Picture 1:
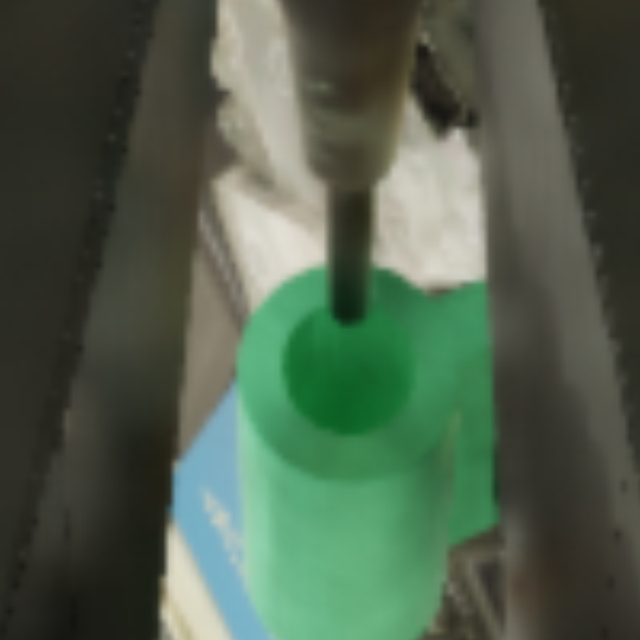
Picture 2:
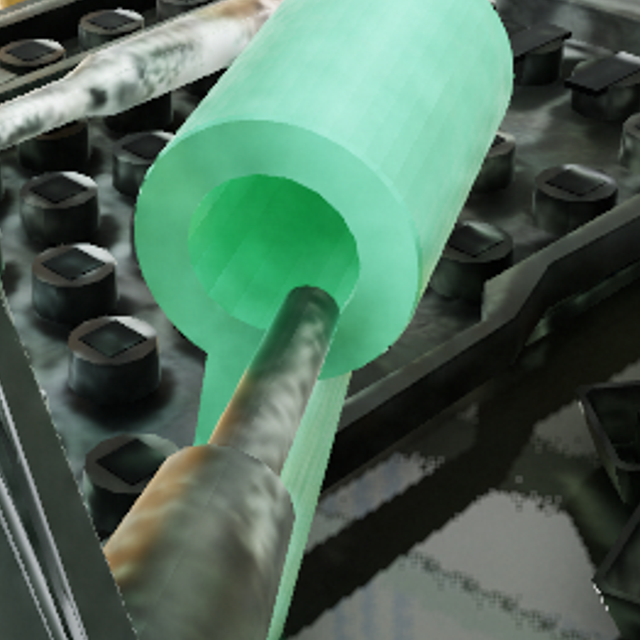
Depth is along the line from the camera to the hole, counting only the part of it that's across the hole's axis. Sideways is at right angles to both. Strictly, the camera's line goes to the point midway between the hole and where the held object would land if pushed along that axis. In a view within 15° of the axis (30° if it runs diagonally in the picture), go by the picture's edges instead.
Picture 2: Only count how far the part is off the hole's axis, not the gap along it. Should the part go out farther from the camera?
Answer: No
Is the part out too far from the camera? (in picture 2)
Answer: Yes
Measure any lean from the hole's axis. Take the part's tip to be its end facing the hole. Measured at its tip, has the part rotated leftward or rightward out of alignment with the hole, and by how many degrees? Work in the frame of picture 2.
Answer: Leftward, 3°
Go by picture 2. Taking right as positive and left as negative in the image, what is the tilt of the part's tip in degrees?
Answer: -3°
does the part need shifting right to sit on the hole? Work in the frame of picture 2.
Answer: no
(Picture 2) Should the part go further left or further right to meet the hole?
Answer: left
